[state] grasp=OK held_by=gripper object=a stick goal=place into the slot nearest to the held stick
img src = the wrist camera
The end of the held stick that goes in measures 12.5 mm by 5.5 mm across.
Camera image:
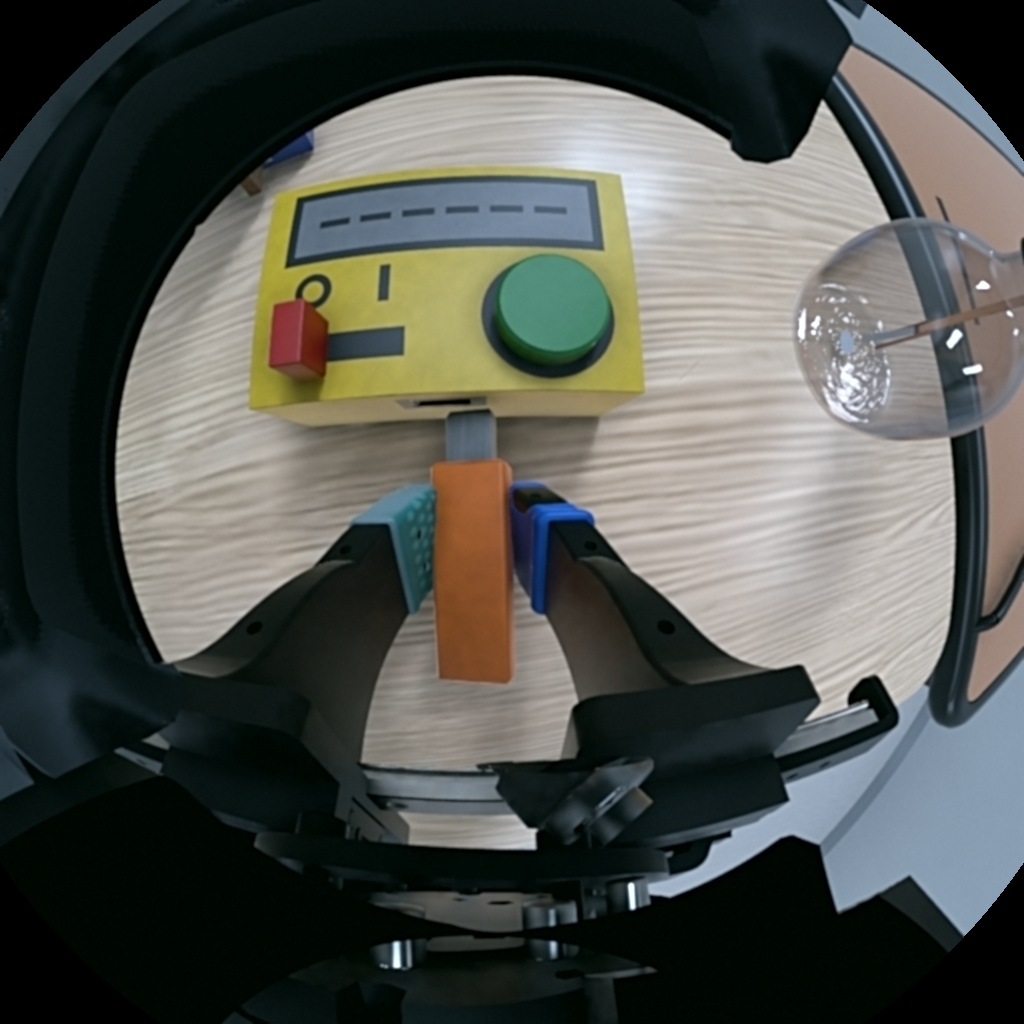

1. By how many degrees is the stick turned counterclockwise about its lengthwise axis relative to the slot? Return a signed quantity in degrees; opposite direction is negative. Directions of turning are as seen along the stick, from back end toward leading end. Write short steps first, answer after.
Across its leading end, its midline runs from x=449, y=413 to x=493, y=409
Matched to the slot, that would run from x=448, y=412 to x=494, y=411
So it's rolled about 14° counterclockwise
Answer: +14
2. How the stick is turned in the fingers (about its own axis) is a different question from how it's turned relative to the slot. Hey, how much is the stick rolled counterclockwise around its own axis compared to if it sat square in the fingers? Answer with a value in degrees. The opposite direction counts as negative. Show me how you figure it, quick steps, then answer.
Across its leading end, its midline runs from x=449, y=413 to x=493, y=409
Square in the fingers, that would run from x=448, y=412 to x=494, y=411
So it's rolled about 12° counterclockwise
Answer: +12
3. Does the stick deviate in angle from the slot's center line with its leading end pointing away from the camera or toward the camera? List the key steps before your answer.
If it were straight, the stick would be seen about 81° from end-on
It's seen about 74° from end-on
Its back end leans 81 - 74 = 7° toward the camera, so its leading end points away from the camera
Answer: Away
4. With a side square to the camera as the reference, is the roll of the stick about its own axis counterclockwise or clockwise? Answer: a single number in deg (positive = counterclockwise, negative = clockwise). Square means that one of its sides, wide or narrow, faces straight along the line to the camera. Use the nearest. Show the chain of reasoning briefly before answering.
Across its leading end, its midline runs from x=449, y=413 to x=493, y=409
Square to the camera, that would run from x=447, y=411 to x=494, y=411
So it's rolled about 16° counterclockwise
Answer: +16
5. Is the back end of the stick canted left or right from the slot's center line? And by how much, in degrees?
Left, 1°
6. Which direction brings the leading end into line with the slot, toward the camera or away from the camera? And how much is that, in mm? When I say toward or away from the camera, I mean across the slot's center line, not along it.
Away, 2.0 mm
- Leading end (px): x=471, y=411
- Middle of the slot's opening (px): x=442, y=402
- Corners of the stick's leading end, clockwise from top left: x=445, y=411, x=491, y=406, x=496, y=412, x=452, y=416
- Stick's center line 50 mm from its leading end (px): x=474, y=599
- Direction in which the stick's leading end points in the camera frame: [-0.02, -1.00, 0.04]
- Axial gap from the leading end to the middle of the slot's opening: 3.0 mm
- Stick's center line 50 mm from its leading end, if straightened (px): x=476, y=594
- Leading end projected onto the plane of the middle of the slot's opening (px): x=470, y=400
